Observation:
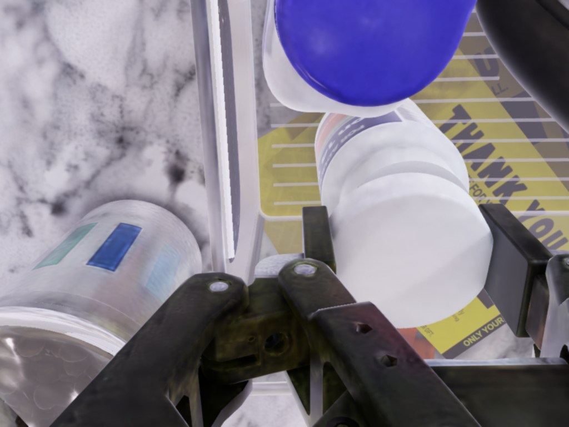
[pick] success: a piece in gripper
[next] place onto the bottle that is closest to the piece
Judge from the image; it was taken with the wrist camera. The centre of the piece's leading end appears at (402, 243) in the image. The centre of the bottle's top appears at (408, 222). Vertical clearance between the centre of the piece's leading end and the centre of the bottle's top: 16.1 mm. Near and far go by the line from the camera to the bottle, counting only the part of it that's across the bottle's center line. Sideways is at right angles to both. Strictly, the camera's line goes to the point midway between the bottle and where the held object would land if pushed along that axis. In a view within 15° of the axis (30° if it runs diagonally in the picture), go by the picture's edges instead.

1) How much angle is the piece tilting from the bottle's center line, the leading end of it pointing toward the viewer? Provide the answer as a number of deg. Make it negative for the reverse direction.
7
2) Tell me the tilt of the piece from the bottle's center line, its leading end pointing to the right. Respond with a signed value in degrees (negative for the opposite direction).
3
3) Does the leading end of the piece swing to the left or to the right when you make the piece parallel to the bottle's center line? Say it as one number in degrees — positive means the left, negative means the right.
3
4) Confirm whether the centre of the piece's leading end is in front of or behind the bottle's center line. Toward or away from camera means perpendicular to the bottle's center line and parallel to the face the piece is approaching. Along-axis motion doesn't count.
in front
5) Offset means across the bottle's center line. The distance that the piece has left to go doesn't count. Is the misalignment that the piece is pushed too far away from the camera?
No
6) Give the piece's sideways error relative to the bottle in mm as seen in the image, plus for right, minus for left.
-4 mm
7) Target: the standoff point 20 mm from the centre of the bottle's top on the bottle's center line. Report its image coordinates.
(421, 252)
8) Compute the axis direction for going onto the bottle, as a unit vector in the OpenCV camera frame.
[0.01, -0.40, 0.92]
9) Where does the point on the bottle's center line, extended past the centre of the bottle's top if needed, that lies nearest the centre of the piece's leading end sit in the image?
(418, 245)
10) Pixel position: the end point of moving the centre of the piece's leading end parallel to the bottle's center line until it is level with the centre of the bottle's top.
(393, 220)
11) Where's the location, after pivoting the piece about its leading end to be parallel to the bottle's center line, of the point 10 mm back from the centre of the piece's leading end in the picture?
(408, 260)
